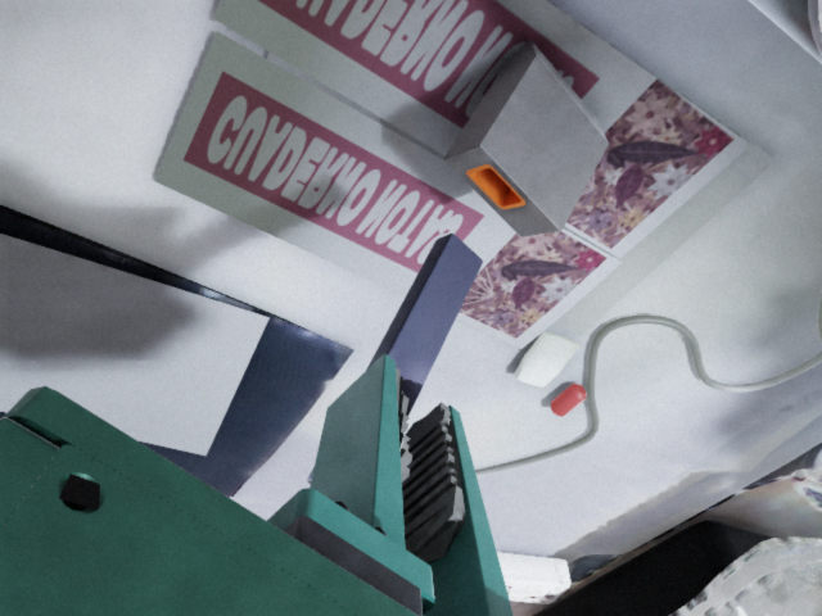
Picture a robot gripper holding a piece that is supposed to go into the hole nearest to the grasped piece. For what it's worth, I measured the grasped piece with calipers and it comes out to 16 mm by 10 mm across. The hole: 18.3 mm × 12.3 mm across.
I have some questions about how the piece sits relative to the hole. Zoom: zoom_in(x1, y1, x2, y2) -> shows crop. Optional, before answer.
zoom_in(280, 130, 570, 420)
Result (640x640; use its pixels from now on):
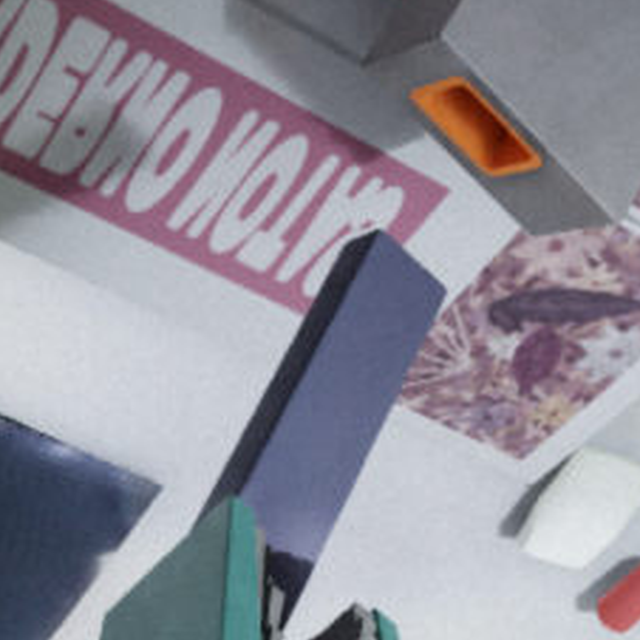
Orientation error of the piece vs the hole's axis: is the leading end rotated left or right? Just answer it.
Left
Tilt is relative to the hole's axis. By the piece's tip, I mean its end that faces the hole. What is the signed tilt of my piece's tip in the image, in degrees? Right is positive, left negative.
-3°
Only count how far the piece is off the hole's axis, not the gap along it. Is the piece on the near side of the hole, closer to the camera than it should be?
Yes
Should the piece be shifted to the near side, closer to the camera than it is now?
No
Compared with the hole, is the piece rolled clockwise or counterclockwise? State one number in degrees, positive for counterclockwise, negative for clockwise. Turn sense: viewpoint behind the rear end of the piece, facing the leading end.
3
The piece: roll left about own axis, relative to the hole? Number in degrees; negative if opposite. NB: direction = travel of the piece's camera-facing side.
3
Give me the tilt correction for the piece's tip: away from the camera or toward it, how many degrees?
Toward the camera, 8°
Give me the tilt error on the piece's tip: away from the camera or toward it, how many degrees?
Away from the camera, 8°
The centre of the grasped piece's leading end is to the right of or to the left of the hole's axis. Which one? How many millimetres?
Right, 0.5 mm
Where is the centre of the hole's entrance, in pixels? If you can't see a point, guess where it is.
(475, 128)
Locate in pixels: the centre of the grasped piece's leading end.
(397, 265)
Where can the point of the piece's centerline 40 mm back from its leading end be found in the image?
(289, 476)
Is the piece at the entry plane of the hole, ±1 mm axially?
No
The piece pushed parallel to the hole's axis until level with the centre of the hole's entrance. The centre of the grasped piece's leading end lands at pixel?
(482, 123)
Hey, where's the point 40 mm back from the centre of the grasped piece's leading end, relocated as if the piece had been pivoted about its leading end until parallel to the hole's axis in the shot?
(268, 479)
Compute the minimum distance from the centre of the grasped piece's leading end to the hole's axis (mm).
2.6 mm
